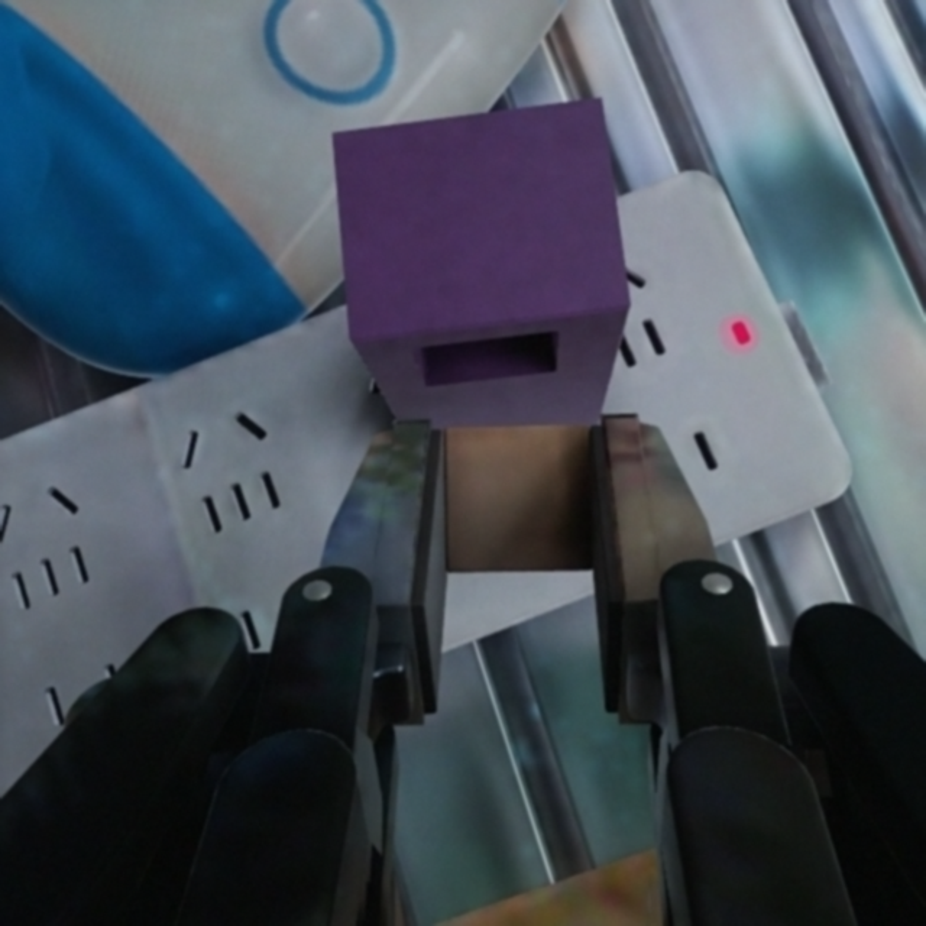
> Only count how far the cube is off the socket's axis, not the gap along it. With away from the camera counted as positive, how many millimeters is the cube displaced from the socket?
-4 mm
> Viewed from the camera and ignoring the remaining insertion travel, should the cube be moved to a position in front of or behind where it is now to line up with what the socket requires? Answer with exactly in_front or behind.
behind
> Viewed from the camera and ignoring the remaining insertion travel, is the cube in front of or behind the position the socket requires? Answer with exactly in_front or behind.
in_front
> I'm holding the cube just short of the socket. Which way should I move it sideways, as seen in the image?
Left.
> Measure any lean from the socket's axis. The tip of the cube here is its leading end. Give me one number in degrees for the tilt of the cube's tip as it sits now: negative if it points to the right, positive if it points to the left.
-5°
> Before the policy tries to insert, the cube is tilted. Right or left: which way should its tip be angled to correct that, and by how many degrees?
Left, 5 degrees
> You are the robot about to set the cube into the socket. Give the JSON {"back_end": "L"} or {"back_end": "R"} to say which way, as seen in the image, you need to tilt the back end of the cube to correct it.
{"back_end": "R"}
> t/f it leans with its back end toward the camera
false
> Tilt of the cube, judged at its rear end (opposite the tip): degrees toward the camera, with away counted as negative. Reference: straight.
-6°
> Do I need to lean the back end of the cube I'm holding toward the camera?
Yes.
